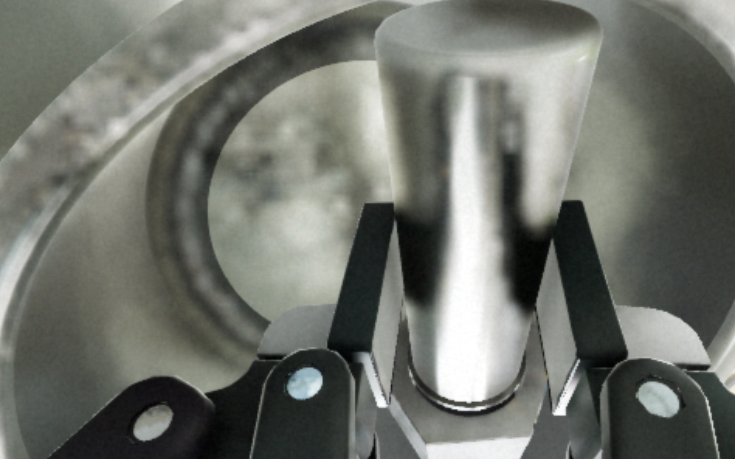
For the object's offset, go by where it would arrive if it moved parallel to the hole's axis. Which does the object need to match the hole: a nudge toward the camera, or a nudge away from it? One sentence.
It needs a nudge away from the camera.
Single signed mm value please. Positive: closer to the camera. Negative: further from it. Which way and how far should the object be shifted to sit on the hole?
-1.5
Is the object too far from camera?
No
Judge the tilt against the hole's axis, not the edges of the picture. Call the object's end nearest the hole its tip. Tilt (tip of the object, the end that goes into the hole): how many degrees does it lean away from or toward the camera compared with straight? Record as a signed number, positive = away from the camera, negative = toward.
-6°
